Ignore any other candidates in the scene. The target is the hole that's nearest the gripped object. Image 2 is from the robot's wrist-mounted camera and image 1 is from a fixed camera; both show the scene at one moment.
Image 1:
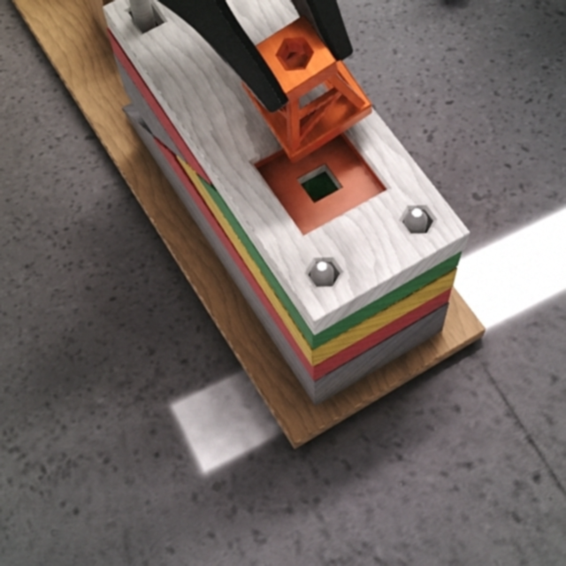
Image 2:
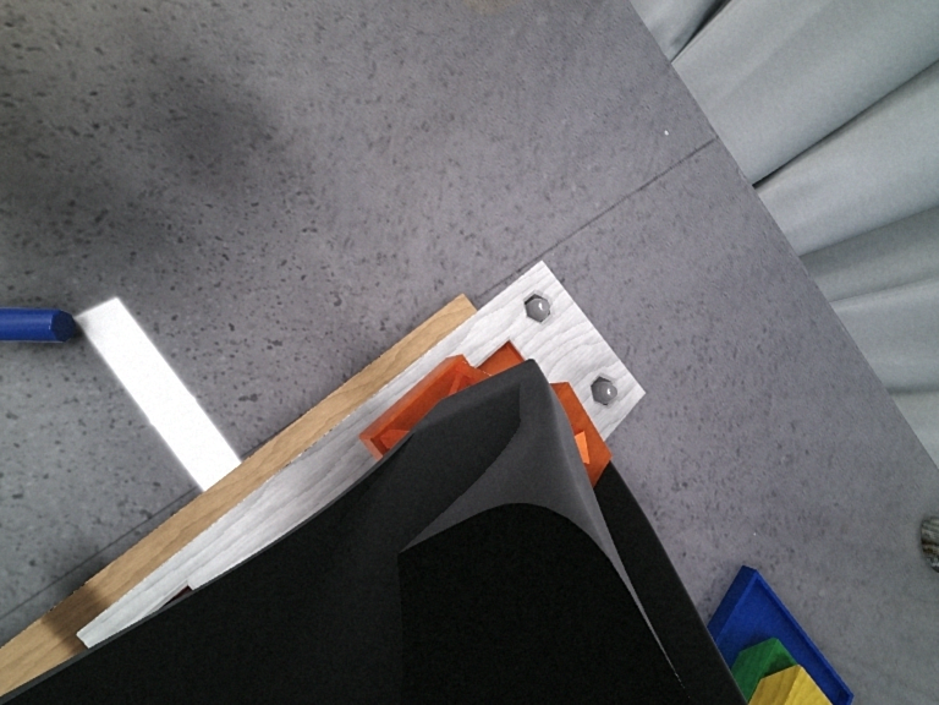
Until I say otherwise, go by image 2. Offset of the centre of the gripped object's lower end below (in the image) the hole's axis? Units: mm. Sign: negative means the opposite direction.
7.5

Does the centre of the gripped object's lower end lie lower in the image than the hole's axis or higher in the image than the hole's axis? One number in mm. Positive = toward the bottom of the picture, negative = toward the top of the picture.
7.5

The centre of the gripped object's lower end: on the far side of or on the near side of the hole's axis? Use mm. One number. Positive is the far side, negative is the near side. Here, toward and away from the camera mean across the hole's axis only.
-21.8

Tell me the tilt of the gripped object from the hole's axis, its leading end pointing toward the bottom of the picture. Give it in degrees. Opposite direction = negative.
-1

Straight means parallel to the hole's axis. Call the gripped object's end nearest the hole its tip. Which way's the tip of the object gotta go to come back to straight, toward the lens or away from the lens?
Away

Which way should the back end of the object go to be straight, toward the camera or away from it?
Toward the camera, by 17°.

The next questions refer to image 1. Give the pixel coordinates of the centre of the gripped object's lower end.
(308, 101)

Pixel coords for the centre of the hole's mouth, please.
(319, 174)

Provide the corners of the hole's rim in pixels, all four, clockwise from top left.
(250, 161), (335, 116), (390, 188), (302, 236)

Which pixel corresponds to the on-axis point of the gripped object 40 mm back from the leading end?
(295, 55)

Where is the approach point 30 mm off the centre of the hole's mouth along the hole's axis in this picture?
(318, 120)

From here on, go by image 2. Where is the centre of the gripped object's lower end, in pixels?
(439, 439)

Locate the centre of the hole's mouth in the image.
(507, 411)

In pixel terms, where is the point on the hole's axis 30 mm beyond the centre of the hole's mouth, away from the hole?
(563, 407)

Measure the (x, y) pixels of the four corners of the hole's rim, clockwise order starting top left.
(431, 405), (510, 336), (575, 417), (504, 494)

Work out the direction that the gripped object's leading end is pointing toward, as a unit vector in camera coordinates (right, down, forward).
[-0.57, 0.13, 0.81]

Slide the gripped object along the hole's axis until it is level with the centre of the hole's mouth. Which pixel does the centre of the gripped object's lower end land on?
(433, 438)

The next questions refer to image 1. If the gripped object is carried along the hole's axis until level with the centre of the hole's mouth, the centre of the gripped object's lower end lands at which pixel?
(308, 114)

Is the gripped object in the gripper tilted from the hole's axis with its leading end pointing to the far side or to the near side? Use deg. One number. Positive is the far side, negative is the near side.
17

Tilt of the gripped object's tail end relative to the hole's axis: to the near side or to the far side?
Near side
